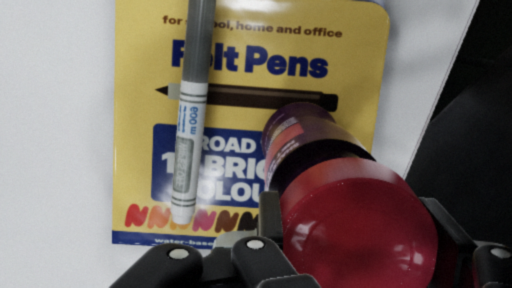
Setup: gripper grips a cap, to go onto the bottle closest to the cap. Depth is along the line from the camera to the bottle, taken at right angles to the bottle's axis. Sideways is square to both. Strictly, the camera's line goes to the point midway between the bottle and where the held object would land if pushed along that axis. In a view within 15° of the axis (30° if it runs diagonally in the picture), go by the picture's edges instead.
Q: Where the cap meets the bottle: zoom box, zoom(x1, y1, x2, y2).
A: zoom(250, 38, 500, 288)
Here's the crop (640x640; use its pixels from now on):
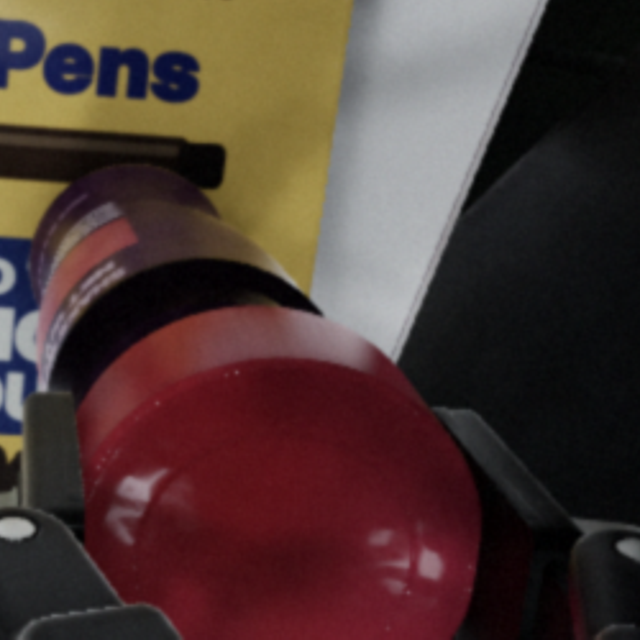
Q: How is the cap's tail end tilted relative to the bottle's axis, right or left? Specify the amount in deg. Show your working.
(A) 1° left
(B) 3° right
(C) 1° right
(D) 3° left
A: Leading end at x=246, y=482
20 mm back along its center line: x=273, y=558
If it were straight, that would be at x=283, y=555
The difference has a component of 10.4 px left
At about 8.6 px/mm, that's 10.4 / 8.6 = 1.2 mm
Its tail end leans asin(1.2 / 20) = 3° that way, so its leading end points right
Final answer: D
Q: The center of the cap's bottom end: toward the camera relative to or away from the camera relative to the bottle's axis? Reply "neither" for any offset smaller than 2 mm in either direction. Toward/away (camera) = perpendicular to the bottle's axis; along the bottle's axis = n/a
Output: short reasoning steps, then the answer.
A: Leading end at x=246, y=482, bottle at x=211, y=433
Gap along the axis ≈ 25.1 mm
Pushed straight on, it lands at x=211, y=413
Its miss has a component of 18.5 px toward the camera
Scale that way ≈ 6.05 px/mm
Offset = 18.5 / 6.05 = 3.1 mm
Final answer: Toward
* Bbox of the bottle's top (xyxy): [75, 302, 346, 557]
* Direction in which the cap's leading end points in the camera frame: [0.03, -0.27, 0.96]
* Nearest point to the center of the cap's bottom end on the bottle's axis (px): x=246, y=505
